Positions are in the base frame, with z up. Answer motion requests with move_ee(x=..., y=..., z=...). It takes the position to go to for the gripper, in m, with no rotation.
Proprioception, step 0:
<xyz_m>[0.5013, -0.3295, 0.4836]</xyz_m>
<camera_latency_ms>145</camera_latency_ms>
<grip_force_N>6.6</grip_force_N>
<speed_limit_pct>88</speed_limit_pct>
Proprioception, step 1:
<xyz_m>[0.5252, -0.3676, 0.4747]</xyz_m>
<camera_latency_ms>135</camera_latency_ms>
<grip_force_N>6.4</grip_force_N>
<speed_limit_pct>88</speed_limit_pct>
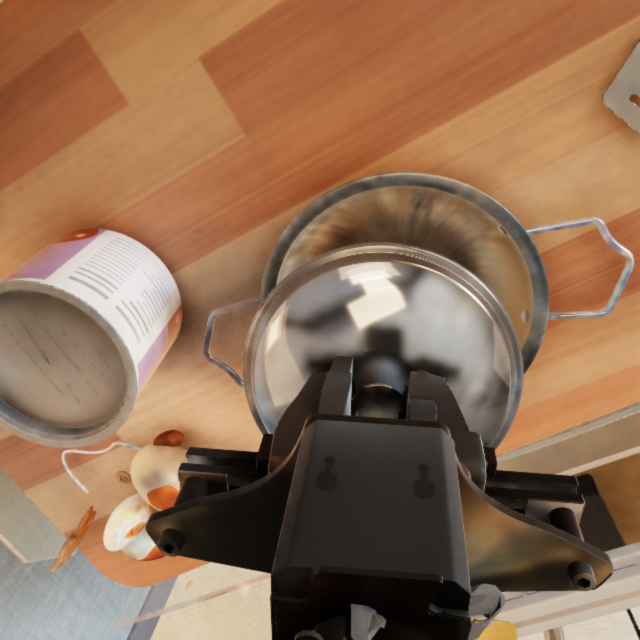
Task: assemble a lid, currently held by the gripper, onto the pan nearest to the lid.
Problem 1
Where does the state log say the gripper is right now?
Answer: [0.5252, -0.3676, 0.4747]

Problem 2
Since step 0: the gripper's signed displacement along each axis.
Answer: [0.0239, -0.0381, -0.0089]

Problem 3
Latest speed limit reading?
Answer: 88%
